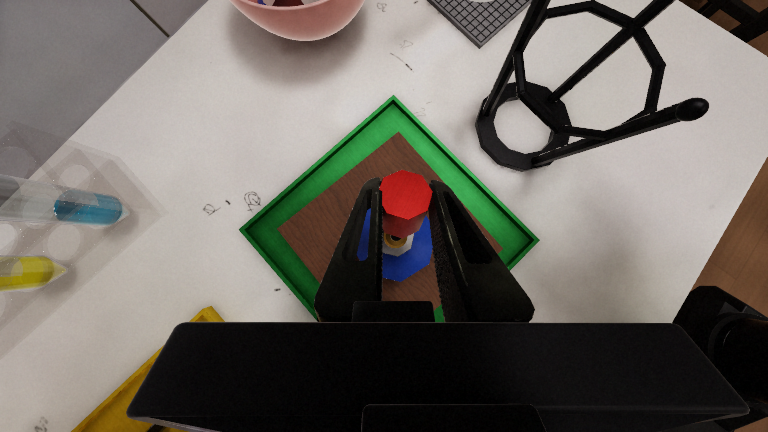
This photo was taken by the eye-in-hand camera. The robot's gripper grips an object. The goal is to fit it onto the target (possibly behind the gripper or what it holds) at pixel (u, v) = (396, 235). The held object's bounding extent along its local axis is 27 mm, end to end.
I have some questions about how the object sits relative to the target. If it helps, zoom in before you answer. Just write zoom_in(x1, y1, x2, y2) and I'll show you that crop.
zoom_in(350, 160, 450, 260)
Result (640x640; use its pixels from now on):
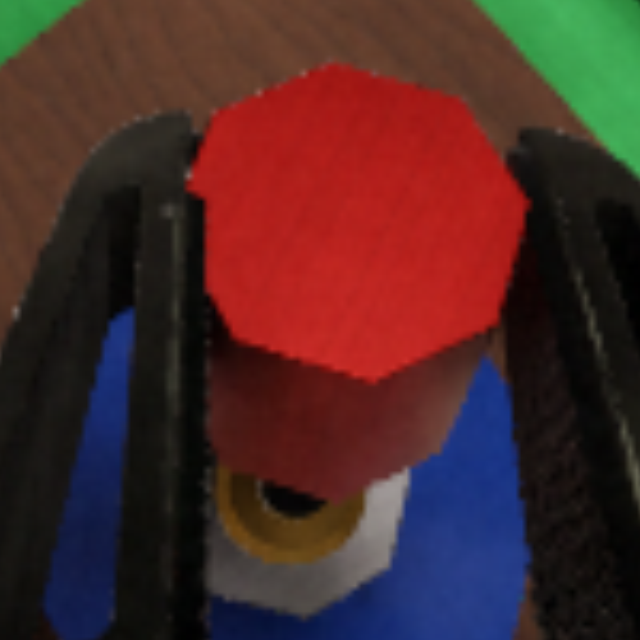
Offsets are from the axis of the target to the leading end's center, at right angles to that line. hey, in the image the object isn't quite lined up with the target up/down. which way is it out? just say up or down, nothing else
up
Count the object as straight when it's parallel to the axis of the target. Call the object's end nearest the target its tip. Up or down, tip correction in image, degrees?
Up 16°
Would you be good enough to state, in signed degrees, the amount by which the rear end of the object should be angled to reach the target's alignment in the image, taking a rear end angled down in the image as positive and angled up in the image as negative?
+16°
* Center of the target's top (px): (296, 482)
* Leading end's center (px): (320, 361)
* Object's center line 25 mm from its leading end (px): (349, 226)
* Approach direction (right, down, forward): [0.00, 0.13, 0.99]
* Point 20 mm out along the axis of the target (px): (308, 471)
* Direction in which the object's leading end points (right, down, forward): [-0.02, 0.39, 0.92]
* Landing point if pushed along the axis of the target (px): (308, 385)
